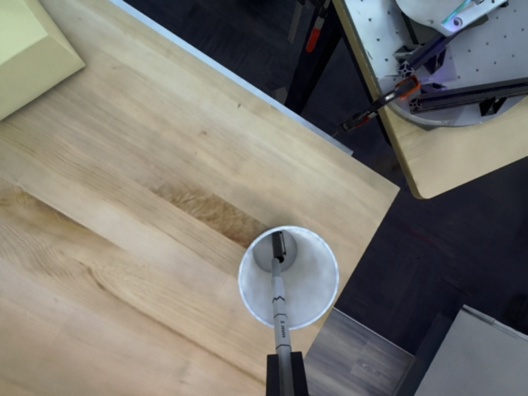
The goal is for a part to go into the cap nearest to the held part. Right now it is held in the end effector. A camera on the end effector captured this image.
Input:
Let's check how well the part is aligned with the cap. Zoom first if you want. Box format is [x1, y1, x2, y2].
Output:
[230, 210, 330, 310]
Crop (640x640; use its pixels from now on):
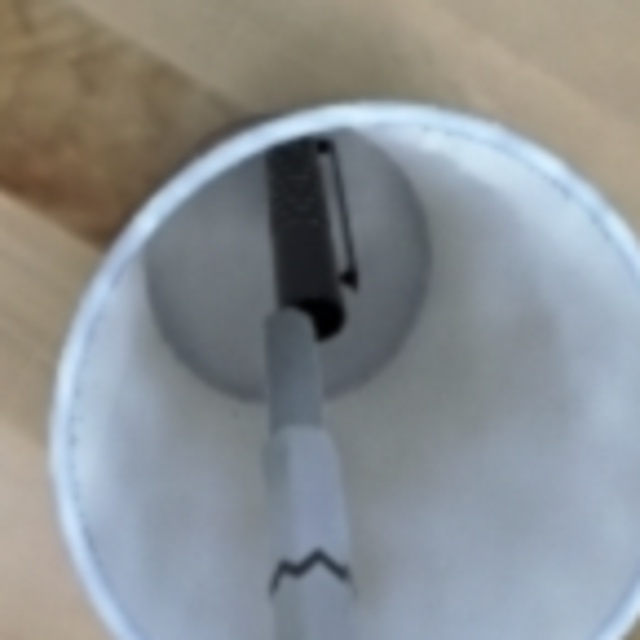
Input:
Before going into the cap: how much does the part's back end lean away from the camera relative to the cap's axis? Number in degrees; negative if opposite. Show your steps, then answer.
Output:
If it were straight, the part would be seen about 49° from end-on
It's seen about 42° from end-on
Its back end leans 49 - 42 = 7° nearer to the camera, so its leading end points further from the camera
So: -7
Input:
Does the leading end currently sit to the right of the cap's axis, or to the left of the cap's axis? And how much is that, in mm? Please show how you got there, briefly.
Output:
Leading end at (287, 328), cap at (311, 320)
Gap along the axis ≈ 5.4 mm
Pushed straight in, it lands at (284, 304)
Its miss has a component of 25.1 px to the left
Scale that way ≈ 5.71 px/mm
Offset = 25.1 / 5.71 = 4.4 mm
So: left, 4.4 mm
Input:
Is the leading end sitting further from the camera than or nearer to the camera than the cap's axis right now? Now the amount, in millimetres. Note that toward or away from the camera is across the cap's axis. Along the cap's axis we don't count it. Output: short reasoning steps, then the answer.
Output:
Leading end at (287, 328), cap at (311, 320)
Gap along the axis ≈ 5.4 mm
Pushed straight in, it lands at (284, 304)
Its miss has a component of 18.3 px nearer to the camera
Scale that way ≈ 3.98 px/mm
Offset = 18.3 / 3.98 = 4.6 mm
So: nearer, 4.6 mm
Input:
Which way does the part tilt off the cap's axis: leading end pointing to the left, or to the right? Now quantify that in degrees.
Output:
0°
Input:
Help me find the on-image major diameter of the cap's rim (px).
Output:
58 px
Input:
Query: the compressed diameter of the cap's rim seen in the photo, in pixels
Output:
40 px
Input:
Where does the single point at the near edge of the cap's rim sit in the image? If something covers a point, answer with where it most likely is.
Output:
(309, 299)
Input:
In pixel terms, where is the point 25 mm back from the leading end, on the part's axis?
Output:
(298, 442)
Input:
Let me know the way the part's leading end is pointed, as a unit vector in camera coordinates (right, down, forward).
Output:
[-0.02, -0.40, 0.91]
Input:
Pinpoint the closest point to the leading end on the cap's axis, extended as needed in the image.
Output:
(314, 344)
